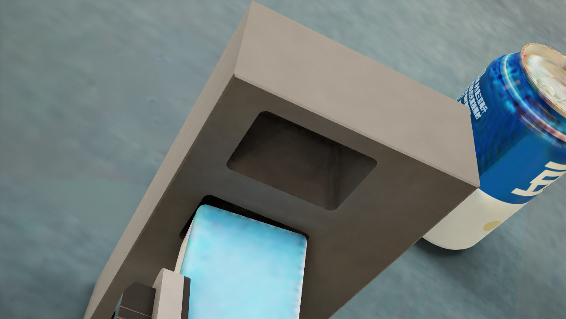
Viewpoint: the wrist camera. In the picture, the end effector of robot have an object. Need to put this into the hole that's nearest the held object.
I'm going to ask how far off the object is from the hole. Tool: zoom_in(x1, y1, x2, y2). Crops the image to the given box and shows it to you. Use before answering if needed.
zoom_in(130, 59, 390, 319)
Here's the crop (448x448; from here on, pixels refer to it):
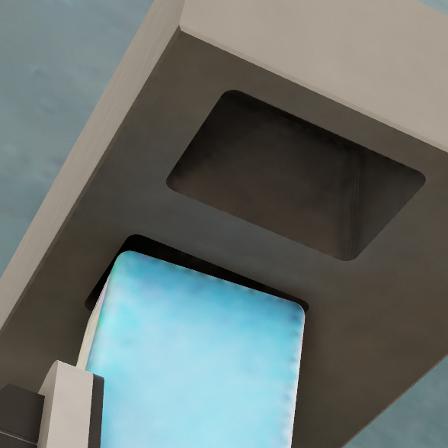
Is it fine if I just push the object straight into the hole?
Not yet. Twist the object 6.3° clockwise, as seen from its back end. Then slide it straight in.
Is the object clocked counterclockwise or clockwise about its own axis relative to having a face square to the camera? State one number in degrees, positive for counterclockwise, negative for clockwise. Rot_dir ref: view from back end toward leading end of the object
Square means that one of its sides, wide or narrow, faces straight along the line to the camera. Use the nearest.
-11.5
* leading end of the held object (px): (195, 309)
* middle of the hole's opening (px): (195, 305)
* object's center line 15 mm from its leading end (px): (181, 387)
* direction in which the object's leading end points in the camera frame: [0.11, -0.73, 0.68]
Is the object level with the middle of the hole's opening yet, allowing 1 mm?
yes
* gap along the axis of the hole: 1 mm
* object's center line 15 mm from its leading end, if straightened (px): (182, 386)
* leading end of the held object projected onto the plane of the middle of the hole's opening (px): (196, 305)
